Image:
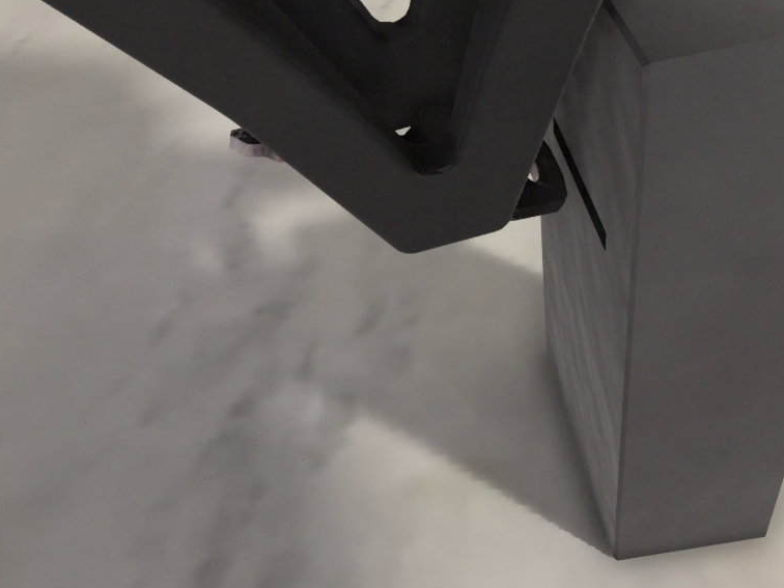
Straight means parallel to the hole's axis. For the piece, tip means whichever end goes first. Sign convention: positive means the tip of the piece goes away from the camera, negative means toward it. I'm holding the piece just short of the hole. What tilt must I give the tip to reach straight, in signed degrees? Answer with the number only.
-15

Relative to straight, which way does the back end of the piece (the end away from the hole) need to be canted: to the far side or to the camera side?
Far side

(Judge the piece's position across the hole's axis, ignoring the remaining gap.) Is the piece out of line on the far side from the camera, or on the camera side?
On the far side from the camera, 1.7 mm.

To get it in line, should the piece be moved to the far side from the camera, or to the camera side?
To the camera side, 1.7 mm.

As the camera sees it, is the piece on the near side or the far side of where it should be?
the far side

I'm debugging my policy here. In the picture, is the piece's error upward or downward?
Upward

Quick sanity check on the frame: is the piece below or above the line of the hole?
Above

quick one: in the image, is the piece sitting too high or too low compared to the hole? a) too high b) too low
a

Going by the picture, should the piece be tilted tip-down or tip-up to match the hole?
tip-up

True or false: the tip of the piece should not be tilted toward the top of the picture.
False

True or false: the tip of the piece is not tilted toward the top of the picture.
True
